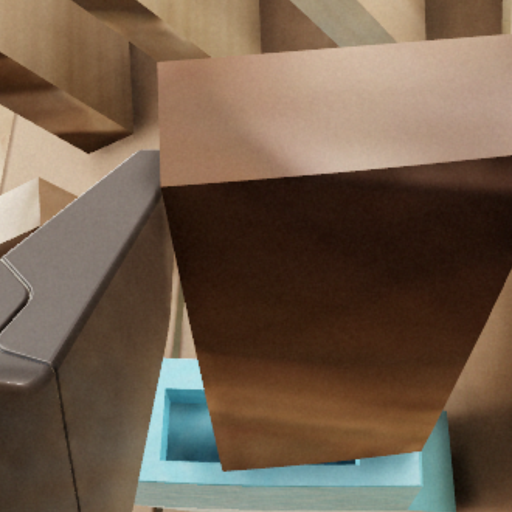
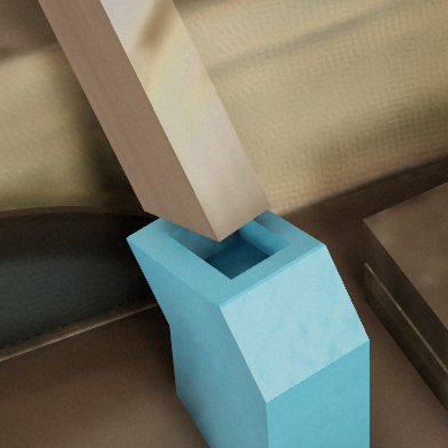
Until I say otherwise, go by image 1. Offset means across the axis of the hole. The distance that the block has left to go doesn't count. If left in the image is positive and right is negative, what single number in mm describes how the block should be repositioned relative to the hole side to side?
+12 mm
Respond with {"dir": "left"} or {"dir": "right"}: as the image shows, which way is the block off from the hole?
{"dir": "right"}
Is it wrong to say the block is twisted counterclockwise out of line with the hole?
No
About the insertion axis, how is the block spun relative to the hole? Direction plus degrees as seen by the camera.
CCW 6°
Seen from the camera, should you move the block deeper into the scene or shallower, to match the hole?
Deeper
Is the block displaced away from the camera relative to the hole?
No
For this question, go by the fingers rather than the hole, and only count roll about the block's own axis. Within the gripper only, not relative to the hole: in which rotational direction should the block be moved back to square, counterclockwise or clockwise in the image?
Clockwise
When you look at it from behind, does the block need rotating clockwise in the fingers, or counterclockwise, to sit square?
clockwise
